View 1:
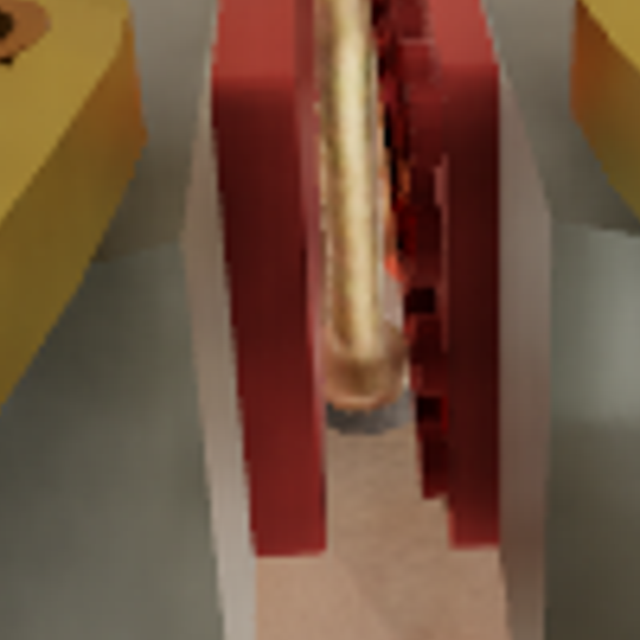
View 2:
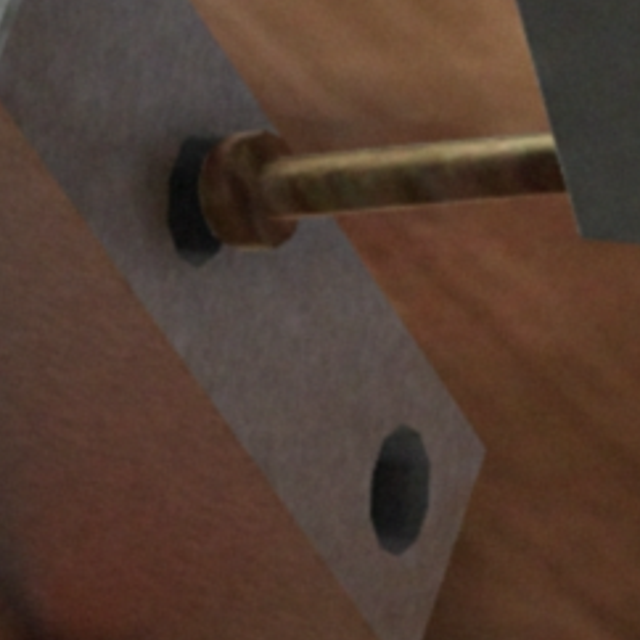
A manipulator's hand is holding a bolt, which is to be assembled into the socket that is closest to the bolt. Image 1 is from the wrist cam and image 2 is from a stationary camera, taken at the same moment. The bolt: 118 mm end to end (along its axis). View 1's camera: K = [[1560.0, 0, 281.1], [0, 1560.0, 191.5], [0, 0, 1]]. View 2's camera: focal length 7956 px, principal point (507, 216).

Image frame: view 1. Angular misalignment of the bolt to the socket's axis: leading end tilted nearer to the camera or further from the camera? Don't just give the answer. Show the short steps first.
If it were straight, the bolt would be seen about 54° from end-on
It's seen about 44° from end-on
Its rear end leans 54 - 44 = 10° nearer to the camera, so its leading end points further from the camera
Answer: Further

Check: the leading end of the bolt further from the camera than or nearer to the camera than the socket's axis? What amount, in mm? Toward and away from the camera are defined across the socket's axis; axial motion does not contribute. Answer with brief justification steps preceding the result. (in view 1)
View 1: leading end at (361, 382), socket at (367, 398)
View 2: leading end at (225, 193), socket at (200, 197)
Let g be the gap along the axis, d the offset away from view 1's camera, and s the offset to the right in view 1
s ≈ -0.4 mm
In view 1 it looks 1.4 mm out along the axis: 0.8 g + 0.59 d = 1.4
In view 2 it looks -0.4 mm across the axis (down is positive): 0.81 d + 0.59 s = -0.4
Solving: g = 1.9 mm, d = -0.2 mm
Answer: 0.2 mm nearer
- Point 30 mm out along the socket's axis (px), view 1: (348, 88)
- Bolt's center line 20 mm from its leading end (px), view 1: (352, 205)
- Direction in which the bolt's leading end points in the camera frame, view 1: [0.07, 0.77, 0.63]
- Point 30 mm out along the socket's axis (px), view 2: (564, 225)
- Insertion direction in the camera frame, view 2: [-0.90, -0.07, 0.44]
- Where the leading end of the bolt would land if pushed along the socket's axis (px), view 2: (202, 191)
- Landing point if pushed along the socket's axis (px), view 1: (362, 400)
